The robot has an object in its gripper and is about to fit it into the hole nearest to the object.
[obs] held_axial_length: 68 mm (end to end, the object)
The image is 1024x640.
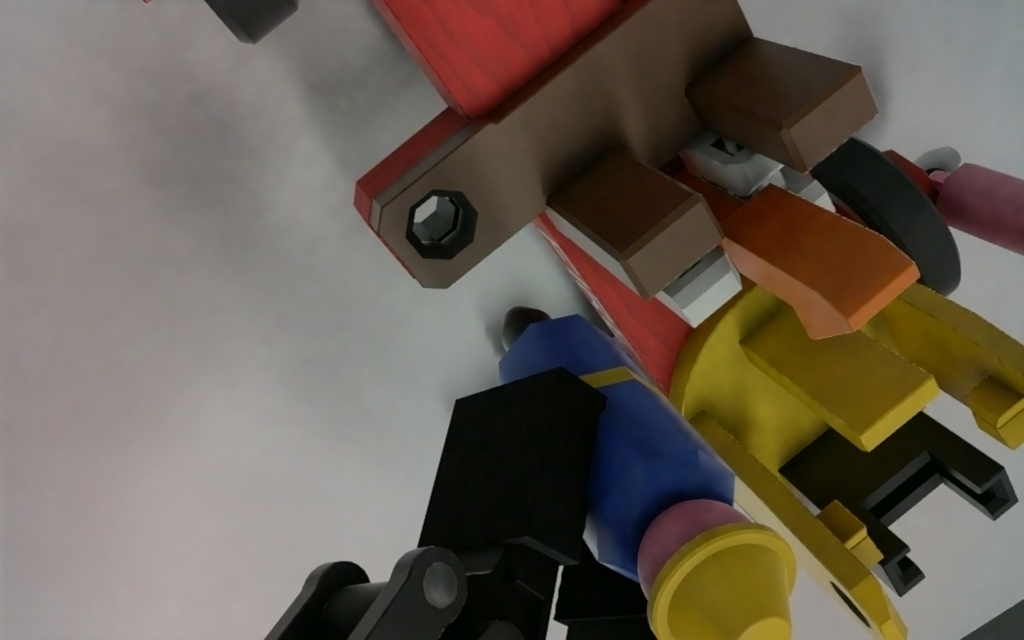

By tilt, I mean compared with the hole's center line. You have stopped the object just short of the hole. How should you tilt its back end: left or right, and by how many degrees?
Right, 2°

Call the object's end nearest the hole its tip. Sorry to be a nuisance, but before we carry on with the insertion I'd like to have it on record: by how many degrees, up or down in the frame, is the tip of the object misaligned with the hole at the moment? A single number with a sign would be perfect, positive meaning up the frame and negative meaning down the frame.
+2°

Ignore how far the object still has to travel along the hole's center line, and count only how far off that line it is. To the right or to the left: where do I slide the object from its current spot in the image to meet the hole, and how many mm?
To the left, 4.5 mm

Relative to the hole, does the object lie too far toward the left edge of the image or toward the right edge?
It lies too far toward the right edge.

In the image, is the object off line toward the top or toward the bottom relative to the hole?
Toward the bottom
